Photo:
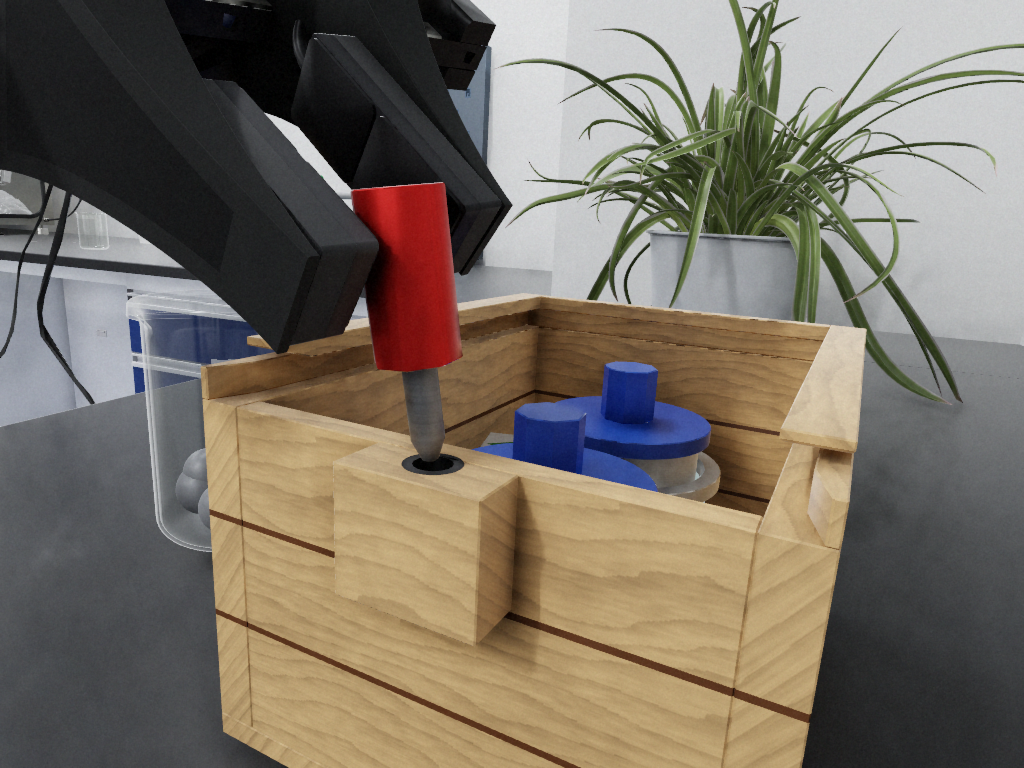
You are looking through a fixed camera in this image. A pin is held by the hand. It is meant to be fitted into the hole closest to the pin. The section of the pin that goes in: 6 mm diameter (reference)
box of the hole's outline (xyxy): [412, 456, 453, 471]
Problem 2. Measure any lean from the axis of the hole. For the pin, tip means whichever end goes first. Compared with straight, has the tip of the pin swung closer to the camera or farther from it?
farther
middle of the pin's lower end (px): [430, 459]
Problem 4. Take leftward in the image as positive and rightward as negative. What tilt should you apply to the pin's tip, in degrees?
8°
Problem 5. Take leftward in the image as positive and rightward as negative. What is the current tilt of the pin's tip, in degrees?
-8°
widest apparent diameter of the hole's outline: 41 px
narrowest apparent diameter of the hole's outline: 15 px
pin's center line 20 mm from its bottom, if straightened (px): [432, 346]
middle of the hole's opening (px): [433, 463]
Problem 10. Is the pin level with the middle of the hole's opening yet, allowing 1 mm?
yes
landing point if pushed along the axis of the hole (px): [430, 464]
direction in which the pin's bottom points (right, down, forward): [0.08, 0.95, 0.29]
